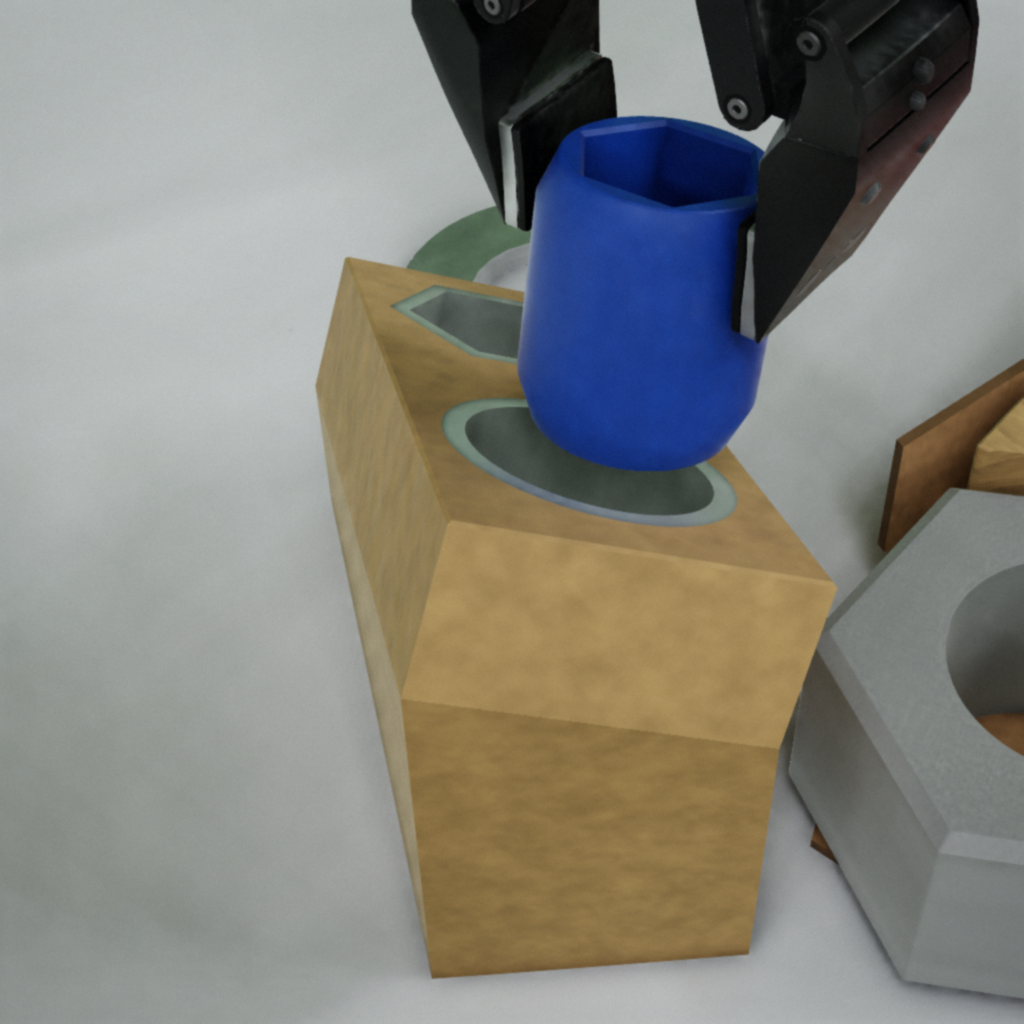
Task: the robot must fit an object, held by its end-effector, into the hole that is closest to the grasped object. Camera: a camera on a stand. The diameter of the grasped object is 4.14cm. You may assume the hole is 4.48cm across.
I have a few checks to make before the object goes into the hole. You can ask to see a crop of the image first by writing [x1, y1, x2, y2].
[320, 80, 900, 660]
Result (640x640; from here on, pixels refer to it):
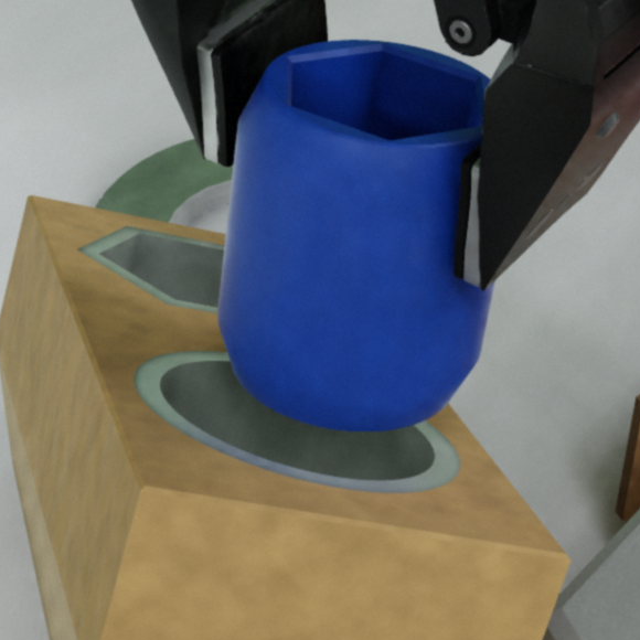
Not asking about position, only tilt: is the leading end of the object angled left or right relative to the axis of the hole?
Right
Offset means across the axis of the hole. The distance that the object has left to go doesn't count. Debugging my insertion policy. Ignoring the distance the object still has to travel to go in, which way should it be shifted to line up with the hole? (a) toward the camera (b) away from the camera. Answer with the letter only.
a
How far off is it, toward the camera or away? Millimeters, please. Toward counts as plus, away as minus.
-5.1 mm
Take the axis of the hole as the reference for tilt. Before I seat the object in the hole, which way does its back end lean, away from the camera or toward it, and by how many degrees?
Toward the camera, by 15 degrees.
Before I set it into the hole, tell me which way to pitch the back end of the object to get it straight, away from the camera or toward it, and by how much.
Away from the camera by 15°
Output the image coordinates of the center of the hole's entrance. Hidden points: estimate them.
(297, 417)
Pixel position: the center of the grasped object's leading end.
(343, 369)
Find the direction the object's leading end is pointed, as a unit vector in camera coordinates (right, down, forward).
[-0.09, 0.81, 0.58]
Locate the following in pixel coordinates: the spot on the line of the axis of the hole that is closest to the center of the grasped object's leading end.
(311, 370)
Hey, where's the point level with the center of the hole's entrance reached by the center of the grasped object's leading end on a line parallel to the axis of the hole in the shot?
(328, 415)
